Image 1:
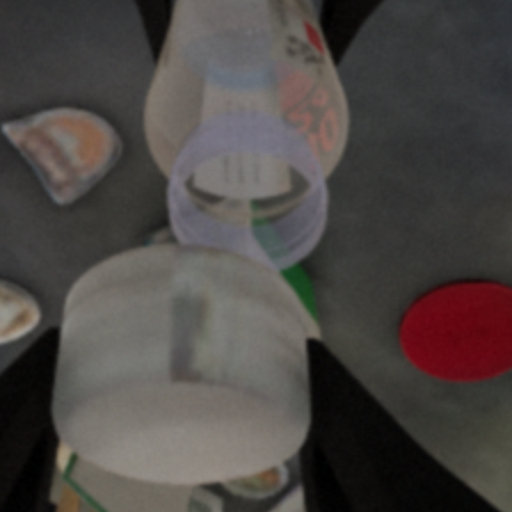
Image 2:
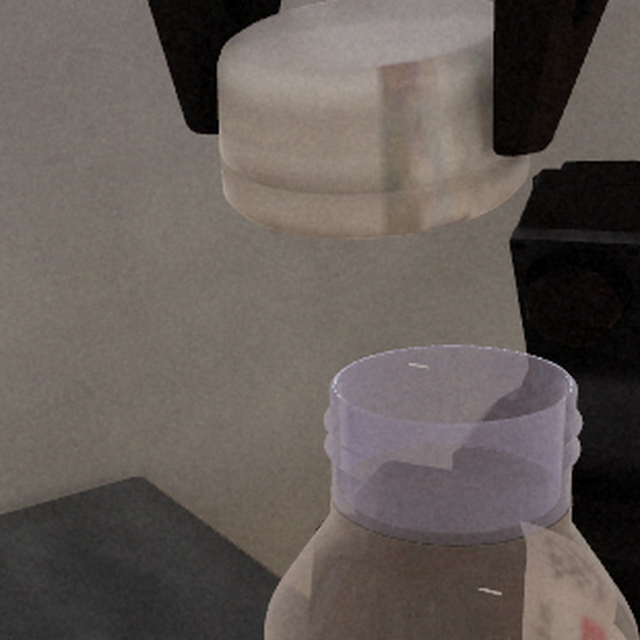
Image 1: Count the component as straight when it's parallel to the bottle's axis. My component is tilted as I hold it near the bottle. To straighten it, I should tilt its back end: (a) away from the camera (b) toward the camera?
b

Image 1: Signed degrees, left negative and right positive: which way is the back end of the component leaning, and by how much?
+3°

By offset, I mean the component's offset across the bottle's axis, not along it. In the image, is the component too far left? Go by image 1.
Yes

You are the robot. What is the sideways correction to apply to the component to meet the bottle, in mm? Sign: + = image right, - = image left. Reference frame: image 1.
+11.5 mm

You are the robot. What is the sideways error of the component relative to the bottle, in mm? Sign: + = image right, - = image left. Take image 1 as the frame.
-11.5 mm
